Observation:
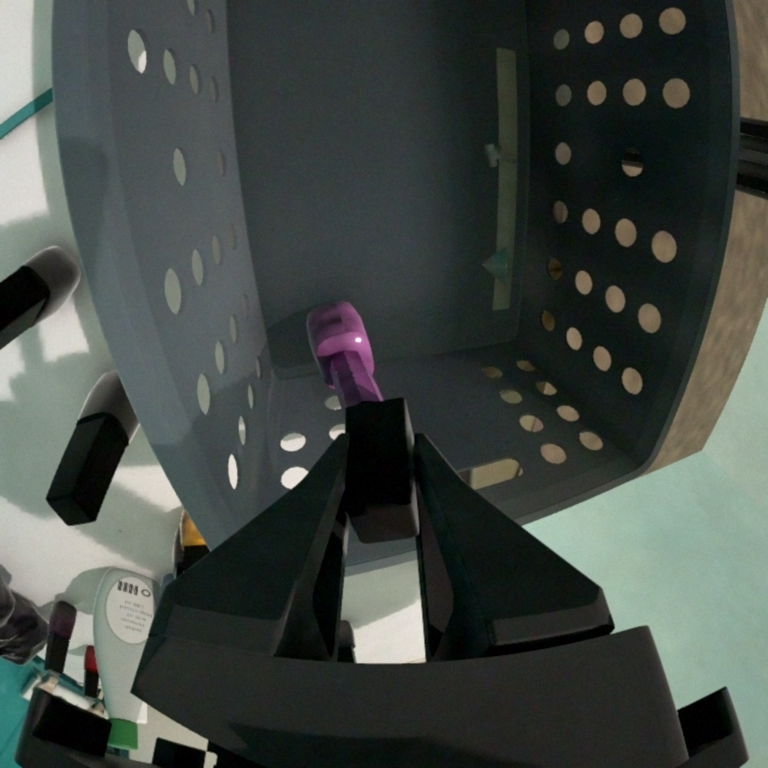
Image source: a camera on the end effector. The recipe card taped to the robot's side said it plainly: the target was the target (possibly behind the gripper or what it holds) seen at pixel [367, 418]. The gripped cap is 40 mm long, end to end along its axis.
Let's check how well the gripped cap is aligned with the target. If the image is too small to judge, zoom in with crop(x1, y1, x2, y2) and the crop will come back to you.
crop(310, 390, 500, 580)
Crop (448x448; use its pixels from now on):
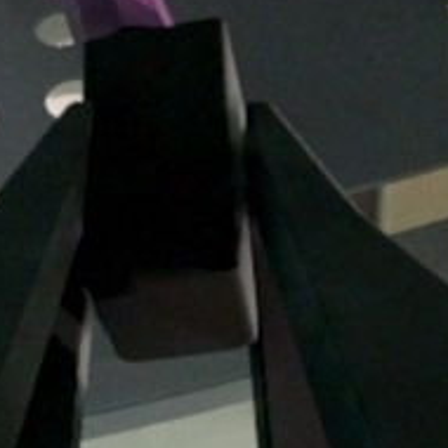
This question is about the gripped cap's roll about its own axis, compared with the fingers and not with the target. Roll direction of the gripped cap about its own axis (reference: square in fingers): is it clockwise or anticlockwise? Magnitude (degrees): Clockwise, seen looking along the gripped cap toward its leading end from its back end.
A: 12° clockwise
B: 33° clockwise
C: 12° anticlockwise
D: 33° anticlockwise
C
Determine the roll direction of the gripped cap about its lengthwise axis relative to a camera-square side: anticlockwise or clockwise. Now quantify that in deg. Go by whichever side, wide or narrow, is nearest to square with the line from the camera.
Anticlockwise, 11°
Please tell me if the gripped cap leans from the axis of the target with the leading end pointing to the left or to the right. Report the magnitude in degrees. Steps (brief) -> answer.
Leading end at (166, 83)
30 mm back along its center line: (170, 251)
If it were straight, that would be at (231, 238)
The difference has a component of 61.3 px to the left
At about 8.73 px/mm, that's 61.3 / 8.73 = 7.0 mm
Its back end leans asin(7.0 / 30) = 13° that way, so its leading end points to the right
Final answer: Right, 13°
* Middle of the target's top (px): (136, 67)
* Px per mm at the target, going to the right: 7.0
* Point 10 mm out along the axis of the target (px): (153, 110)
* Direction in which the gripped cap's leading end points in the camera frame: [-0.02, -0.56, 0.83]
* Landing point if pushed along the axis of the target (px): (157, 62)
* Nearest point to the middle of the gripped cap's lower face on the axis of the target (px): (144, 88)
